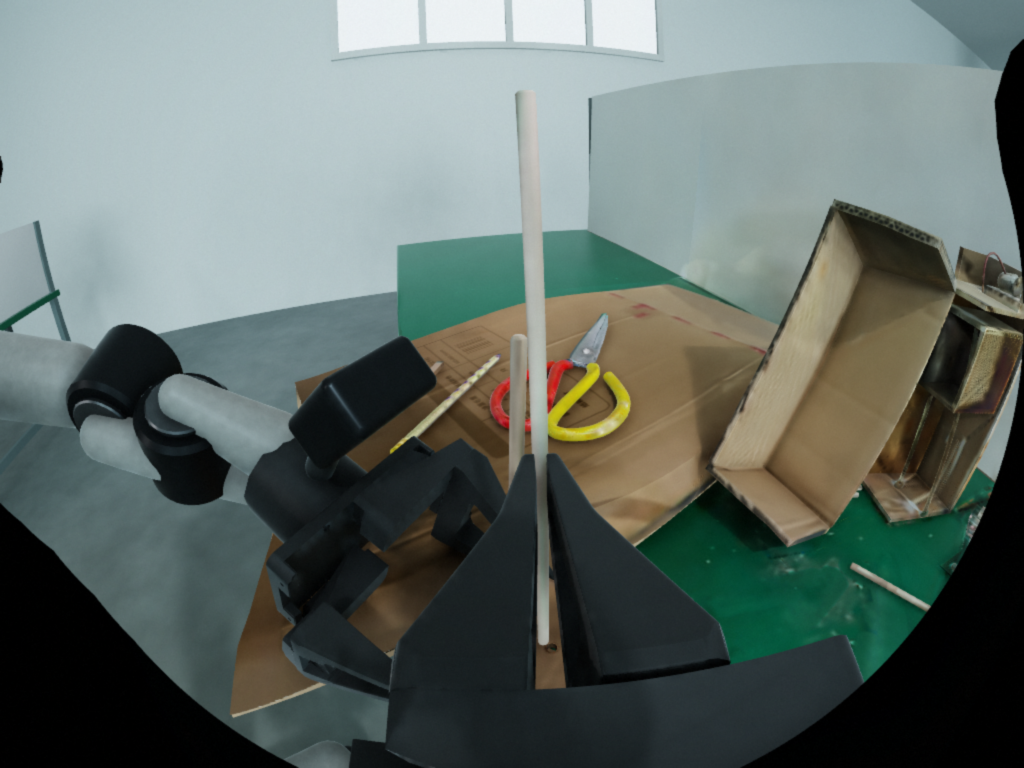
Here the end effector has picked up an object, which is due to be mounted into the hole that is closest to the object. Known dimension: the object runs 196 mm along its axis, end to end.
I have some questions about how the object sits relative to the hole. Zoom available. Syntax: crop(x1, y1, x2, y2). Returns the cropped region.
crop(500, 580, 600, 680)
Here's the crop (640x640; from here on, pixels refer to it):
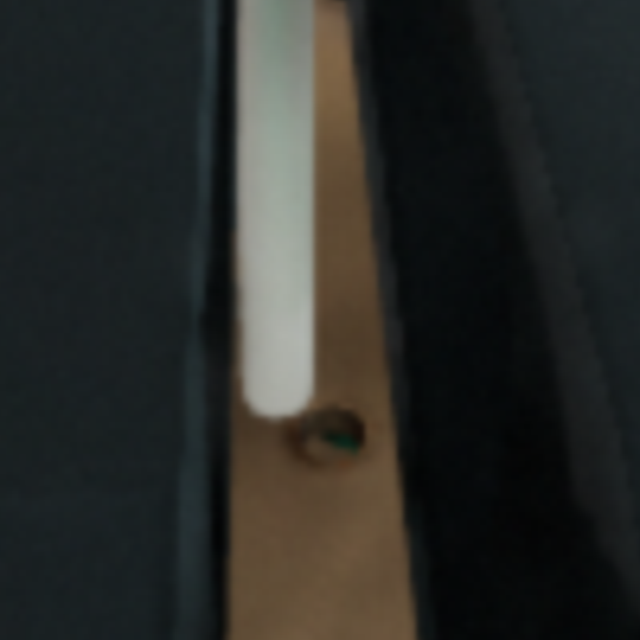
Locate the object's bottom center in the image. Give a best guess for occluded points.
(277, 393)
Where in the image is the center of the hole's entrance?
(332, 433)
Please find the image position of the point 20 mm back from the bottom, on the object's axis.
(275, 240)
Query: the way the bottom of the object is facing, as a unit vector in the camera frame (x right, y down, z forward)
[0.05, 0.88, 0.48]
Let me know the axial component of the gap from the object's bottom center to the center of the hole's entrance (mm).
2.6
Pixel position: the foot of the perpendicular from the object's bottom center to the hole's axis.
(333, 416)
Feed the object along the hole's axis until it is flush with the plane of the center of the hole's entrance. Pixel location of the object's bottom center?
(277, 411)
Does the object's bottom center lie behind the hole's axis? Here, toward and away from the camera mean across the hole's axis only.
yes
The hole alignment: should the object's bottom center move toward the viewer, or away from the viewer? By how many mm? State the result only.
1.7 mm toward
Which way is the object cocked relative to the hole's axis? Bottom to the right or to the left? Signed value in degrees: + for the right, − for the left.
1.1
